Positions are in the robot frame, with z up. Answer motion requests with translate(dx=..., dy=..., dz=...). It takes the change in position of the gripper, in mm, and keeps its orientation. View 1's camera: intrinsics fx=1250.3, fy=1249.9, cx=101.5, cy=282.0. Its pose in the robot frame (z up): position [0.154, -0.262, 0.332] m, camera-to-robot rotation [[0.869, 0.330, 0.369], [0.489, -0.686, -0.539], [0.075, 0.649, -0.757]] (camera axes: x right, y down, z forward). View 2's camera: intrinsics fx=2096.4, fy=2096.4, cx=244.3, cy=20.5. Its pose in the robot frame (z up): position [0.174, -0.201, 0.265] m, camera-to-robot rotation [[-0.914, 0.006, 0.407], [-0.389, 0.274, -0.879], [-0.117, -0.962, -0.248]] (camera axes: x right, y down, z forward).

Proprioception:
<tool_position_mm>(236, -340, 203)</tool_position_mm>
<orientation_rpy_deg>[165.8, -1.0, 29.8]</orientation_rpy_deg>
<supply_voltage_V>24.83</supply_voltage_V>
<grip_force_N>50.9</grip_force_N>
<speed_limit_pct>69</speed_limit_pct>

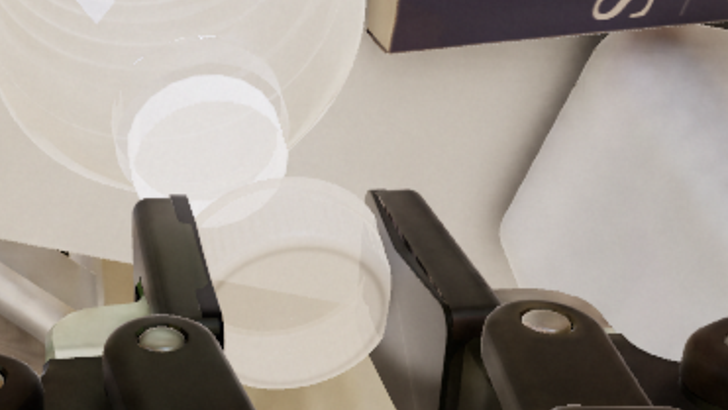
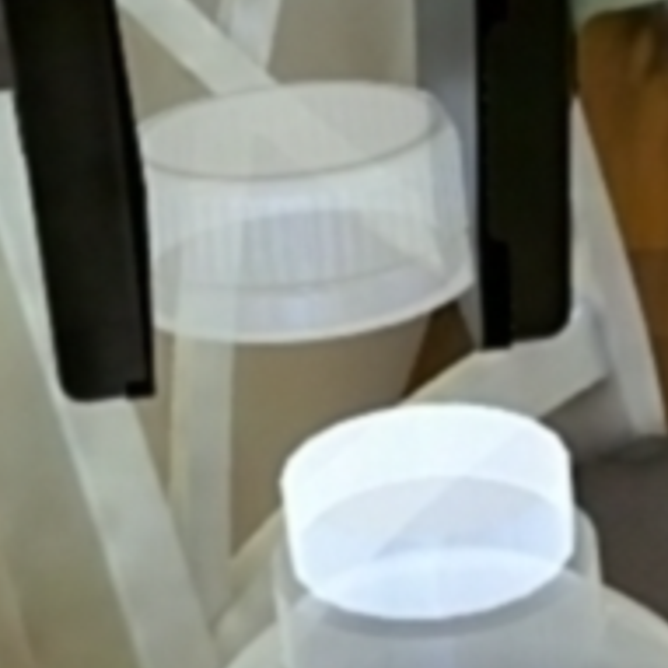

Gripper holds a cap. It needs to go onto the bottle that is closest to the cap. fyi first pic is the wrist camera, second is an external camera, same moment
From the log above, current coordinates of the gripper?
(236, -340, 203)

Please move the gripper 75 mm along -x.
translate(dx=-75, dy=0, dz=0)

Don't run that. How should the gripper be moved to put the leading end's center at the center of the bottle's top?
translate(dx=-8, dy=1, dz=-15)
